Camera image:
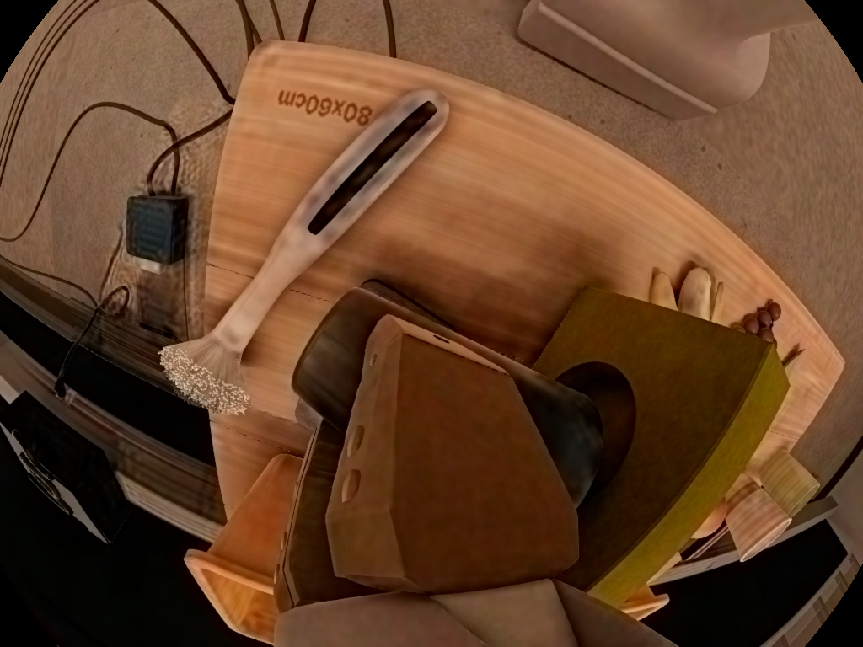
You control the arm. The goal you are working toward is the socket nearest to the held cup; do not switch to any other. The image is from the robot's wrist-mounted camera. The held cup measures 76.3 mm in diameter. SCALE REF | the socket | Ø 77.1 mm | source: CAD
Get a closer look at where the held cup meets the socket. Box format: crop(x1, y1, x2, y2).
crop(260, 167, 740, 647)
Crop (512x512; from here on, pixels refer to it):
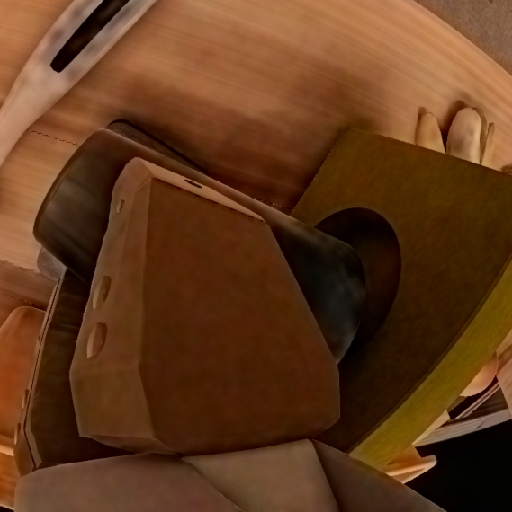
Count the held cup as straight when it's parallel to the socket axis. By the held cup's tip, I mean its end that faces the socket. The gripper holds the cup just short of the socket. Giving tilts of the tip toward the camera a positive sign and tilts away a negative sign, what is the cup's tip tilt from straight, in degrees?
+7°
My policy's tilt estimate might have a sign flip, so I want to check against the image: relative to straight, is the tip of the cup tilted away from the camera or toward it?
The tip is tilted toward the camera.
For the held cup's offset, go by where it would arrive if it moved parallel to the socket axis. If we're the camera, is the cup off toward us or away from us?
toward us
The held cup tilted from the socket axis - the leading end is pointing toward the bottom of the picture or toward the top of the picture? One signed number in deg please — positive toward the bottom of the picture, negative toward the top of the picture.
3
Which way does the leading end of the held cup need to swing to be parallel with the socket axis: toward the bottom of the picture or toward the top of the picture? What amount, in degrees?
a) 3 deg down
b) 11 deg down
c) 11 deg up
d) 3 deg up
d
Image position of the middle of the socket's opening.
(329, 283)
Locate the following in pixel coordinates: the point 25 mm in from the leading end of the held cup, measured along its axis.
(250, 294)
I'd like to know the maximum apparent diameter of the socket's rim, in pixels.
170
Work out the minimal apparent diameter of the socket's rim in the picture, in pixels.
113
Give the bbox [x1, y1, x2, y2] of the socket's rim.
[272, 207, 401, 366]
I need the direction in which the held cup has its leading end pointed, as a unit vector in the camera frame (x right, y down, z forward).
[0.84, 0.53, 0.10]
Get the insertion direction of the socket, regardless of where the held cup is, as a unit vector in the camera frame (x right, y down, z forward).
[0.84, 0.49, 0.23]
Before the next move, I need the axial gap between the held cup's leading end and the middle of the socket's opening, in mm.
11.7
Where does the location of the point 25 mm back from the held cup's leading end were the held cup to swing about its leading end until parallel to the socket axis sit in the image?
(251, 299)
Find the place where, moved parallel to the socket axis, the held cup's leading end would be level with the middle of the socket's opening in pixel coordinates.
(315, 326)
